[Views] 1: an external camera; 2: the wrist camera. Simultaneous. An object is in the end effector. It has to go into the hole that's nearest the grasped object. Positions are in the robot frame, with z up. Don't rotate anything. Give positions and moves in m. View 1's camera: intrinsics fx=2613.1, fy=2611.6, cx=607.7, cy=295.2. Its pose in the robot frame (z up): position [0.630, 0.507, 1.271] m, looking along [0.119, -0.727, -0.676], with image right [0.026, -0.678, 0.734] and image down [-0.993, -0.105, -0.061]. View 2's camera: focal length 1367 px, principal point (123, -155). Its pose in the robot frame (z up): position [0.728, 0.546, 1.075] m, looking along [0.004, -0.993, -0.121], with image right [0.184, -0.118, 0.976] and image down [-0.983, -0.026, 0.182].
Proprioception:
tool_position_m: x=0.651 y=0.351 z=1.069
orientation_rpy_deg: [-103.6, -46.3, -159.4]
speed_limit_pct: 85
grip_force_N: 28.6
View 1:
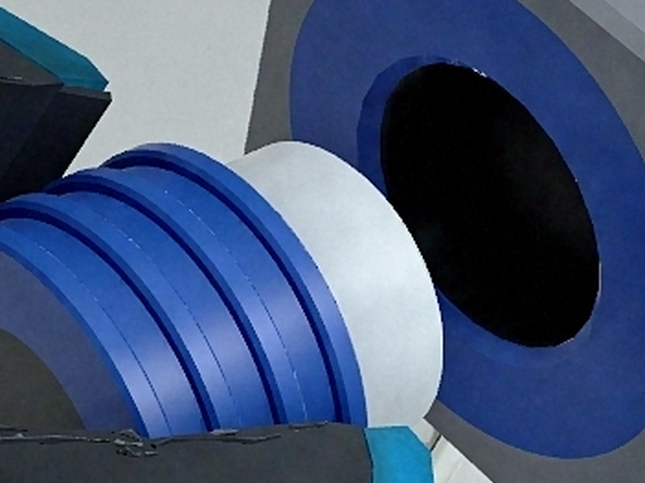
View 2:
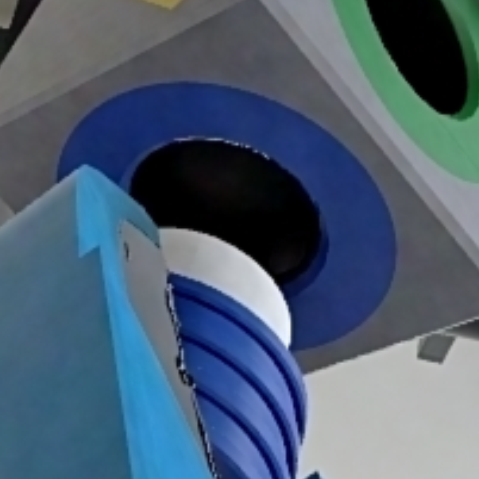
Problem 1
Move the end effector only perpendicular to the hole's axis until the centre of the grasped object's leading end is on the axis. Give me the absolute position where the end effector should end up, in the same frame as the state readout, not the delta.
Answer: x=0.651 y=0.351 z=1.069

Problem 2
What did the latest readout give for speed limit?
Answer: 85%

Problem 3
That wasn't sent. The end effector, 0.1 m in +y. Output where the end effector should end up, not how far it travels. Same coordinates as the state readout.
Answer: x=0.651 y=0.451 z=1.069
